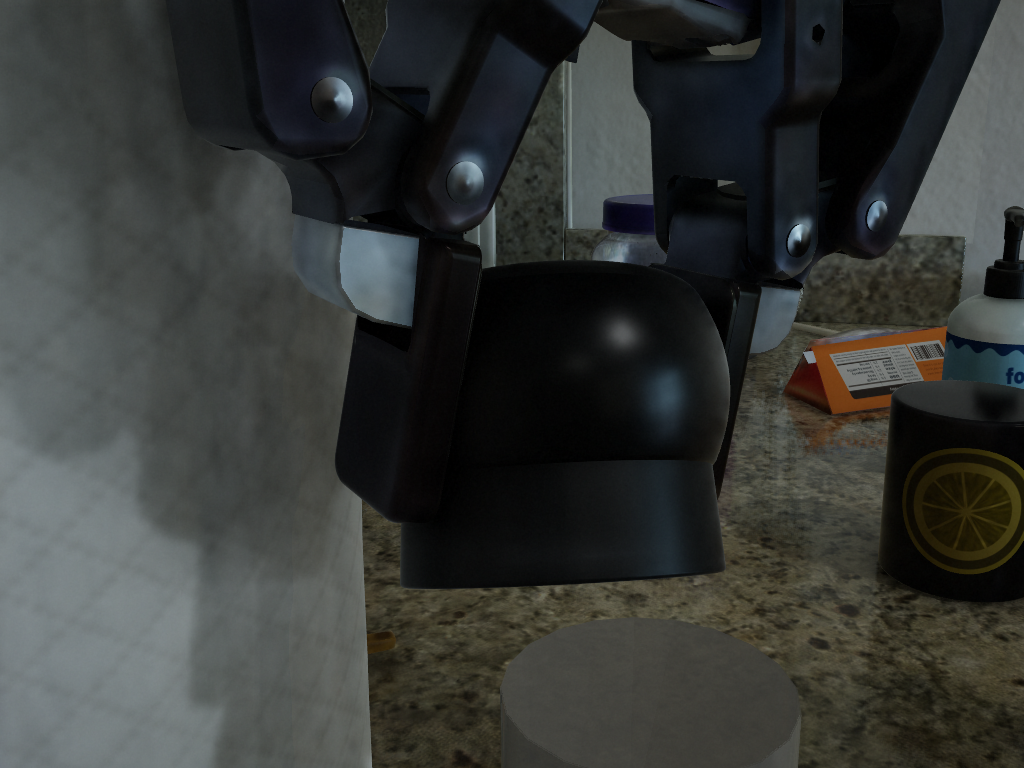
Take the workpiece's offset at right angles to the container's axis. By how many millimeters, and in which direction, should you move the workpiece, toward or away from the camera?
8.7 mm toward the camera
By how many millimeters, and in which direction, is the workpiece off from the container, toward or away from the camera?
8.7 mm away from the camera
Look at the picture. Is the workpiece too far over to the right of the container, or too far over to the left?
left
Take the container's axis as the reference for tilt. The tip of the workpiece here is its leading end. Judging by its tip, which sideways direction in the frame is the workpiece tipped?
Right
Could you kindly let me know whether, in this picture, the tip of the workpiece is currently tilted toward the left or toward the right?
The tip is tilted toward the right.
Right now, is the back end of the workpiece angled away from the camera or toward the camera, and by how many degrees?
Away from the camera, 24 degrees
